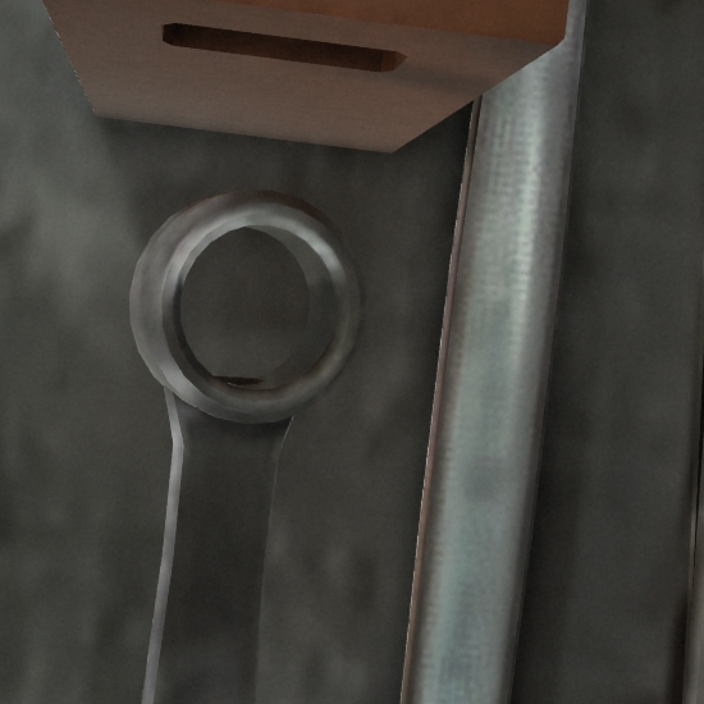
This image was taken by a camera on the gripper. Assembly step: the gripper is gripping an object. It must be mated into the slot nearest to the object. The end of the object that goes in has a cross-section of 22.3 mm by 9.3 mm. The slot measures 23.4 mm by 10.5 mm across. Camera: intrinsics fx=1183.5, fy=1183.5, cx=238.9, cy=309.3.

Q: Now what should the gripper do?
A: Twist the object 14.6° counterclockwise, as seen from its rear end. Then guide it straight in.
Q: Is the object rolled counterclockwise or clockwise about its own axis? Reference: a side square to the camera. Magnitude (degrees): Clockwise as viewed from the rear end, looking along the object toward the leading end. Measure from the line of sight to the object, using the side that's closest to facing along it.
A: clockwise, 18.1°
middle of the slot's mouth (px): (281, 48)
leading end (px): (260, 191)
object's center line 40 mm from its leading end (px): (217, 598)
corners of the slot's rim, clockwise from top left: (161, 20), (411, 53), (390, 73), (162, 44)
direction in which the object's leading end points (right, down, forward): [0.10, -0.99, -0.02]
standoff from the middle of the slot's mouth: 14 mm
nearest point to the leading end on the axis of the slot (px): (265, 192)
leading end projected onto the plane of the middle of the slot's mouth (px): (277, 48)
